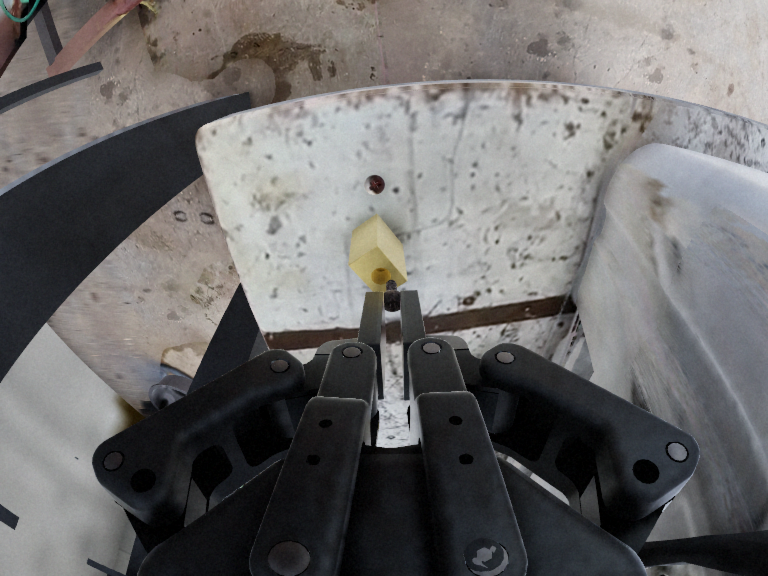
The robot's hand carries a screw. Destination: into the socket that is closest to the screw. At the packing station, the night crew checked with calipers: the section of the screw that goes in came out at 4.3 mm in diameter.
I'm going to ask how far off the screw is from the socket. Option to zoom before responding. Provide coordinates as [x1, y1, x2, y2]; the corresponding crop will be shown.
[340, 230, 440, 330]
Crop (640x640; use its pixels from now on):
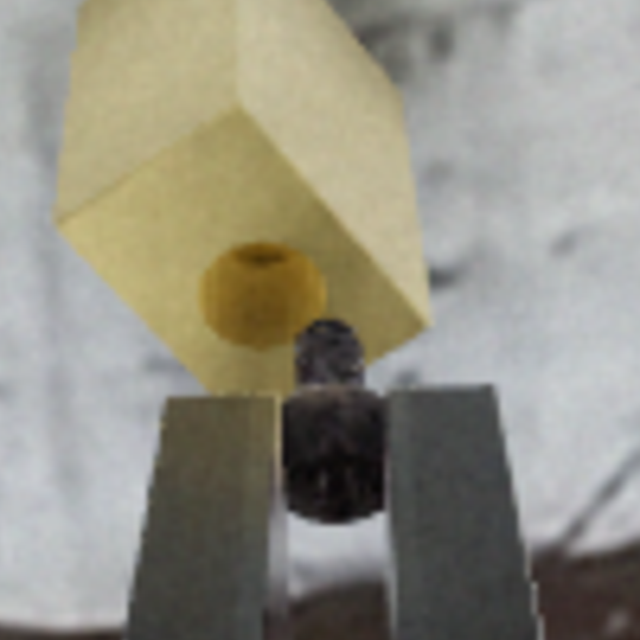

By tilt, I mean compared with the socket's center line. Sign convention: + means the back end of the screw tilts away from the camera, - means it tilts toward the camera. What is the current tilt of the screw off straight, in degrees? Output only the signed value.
-3

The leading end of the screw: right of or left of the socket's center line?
Right

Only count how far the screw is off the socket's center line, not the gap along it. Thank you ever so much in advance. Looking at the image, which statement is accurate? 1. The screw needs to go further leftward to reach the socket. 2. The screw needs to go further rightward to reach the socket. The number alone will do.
1

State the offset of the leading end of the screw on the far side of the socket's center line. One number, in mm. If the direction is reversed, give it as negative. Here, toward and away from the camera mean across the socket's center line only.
+1.5

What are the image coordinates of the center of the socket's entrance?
(261, 296)

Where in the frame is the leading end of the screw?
(324, 325)

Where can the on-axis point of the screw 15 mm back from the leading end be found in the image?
(333, 457)

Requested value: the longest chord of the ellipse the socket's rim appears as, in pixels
128 px

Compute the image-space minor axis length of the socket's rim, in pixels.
106 px

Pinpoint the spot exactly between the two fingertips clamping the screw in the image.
(339, 539)

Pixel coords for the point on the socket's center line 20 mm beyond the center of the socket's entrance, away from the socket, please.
(266, 490)

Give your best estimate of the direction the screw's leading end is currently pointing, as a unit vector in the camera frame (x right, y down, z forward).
[-0.02, -0.53, 0.85]

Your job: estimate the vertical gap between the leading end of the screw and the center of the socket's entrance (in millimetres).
1.4 mm

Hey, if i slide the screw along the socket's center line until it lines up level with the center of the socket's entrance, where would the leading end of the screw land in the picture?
(324, 313)

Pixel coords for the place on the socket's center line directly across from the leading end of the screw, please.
(261, 308)
